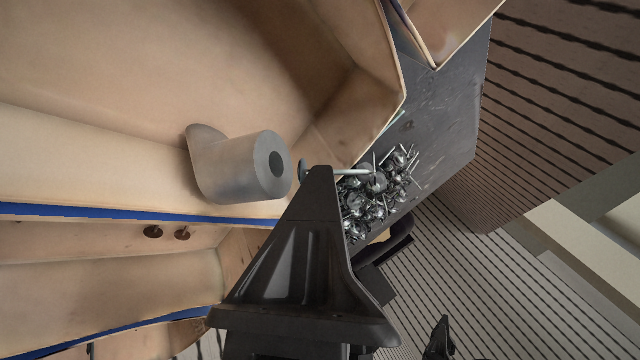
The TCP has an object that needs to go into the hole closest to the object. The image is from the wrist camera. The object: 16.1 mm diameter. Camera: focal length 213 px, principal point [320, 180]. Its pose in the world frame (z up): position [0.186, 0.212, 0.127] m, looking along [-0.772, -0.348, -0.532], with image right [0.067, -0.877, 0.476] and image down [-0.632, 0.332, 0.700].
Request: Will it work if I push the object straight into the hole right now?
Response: Not yet. Swing the object's tail end 9° toward the top of the picture and 8° toward the viewer, pivoting on its leading end. Shift the object 7.0 mm toward the top of the picture and 8.9 mm away from the viewer. Then push it straight in.

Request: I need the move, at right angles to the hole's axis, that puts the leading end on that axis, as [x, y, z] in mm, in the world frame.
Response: [-0.8, -6.9, -8.9]

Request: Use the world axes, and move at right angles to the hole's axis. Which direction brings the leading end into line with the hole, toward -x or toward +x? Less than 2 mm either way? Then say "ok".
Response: ok

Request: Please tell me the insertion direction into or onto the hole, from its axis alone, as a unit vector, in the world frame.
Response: [-0.41, 0.74, -0.53]

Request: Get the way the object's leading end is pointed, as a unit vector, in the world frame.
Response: [-0.21, 0.79, -0.58]

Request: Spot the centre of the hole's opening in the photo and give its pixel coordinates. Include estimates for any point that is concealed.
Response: [276, 164]

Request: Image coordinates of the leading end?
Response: [300, 172]

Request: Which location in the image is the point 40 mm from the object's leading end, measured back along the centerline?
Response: [373, 172]

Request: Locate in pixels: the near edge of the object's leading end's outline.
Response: [295, 173]

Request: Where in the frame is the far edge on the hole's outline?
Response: [283, 163]

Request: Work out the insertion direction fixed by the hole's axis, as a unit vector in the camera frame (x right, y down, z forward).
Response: [-0.93, 0.13, 0.34]

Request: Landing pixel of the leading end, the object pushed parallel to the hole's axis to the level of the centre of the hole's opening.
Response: [271, 176]

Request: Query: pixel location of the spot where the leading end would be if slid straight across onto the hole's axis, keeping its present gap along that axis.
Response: [304, 159]
